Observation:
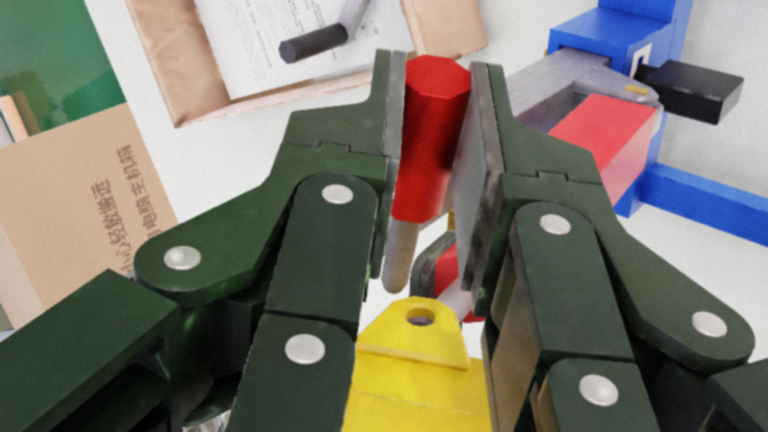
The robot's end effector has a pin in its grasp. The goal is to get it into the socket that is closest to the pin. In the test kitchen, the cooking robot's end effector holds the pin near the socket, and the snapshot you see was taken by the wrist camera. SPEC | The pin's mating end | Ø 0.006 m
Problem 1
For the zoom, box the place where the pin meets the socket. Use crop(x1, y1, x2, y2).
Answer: crop(270, 150, 510, 390)
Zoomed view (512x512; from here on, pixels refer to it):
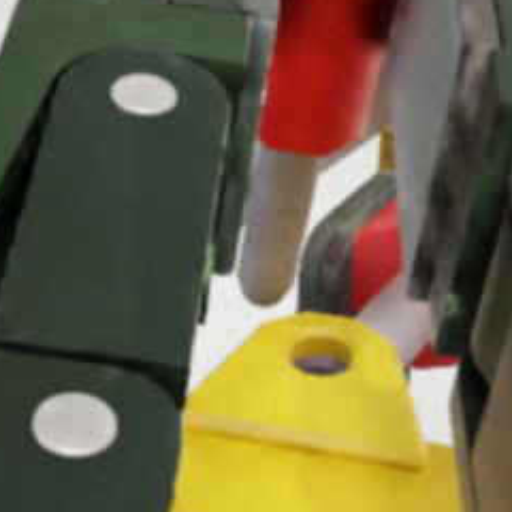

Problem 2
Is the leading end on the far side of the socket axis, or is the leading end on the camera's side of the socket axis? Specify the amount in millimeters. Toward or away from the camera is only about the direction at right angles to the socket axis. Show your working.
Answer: Leading end at [262, 290], socket at [321, 352]
Gap along the axis ≈ 2.4 mm
Pushed straight in, it lands at [261, 309]
Its miss has a component of 38.3 px away from the camera
Scale that way ≈ 5.9 px/mm
Offset = 38.3 / 5.9 = 6.5 mm
=> Far side, 6.5 mm

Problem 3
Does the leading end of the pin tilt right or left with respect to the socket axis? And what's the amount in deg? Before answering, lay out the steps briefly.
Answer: Leading end at [262, 290]
30 mm back along its center line: [306, 77]
If it were straight, that would be at [276, 28]
The difference has a component of 33.6 px right
At about 10.87 px/mm, that's 33.6 / 10.87 = 3.1 mm
Its rear end leans asin(3.1 / 30) = 6° that way, so its leading end points left
=> Left, 6 degrees

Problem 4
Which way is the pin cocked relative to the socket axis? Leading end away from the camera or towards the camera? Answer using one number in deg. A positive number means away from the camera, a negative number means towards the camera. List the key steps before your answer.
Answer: If it were straight, the pin would be seen about 55° from end-on
It's seen about 41° from end-on
Its rear end leans 55 - 41 = 14° towards the camera, so its leading end points away from the camera
=> 14

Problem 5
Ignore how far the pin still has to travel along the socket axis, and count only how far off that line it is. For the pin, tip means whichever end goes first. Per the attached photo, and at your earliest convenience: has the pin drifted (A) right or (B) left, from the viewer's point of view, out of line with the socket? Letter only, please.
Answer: B

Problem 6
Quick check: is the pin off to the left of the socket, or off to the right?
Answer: It's off to the left.
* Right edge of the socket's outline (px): [354, 354]
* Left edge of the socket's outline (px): [288, 350]
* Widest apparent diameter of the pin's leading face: 52 px
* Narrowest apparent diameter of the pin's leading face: 40 px
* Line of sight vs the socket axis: 53 degrees
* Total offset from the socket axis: 9.1 mm
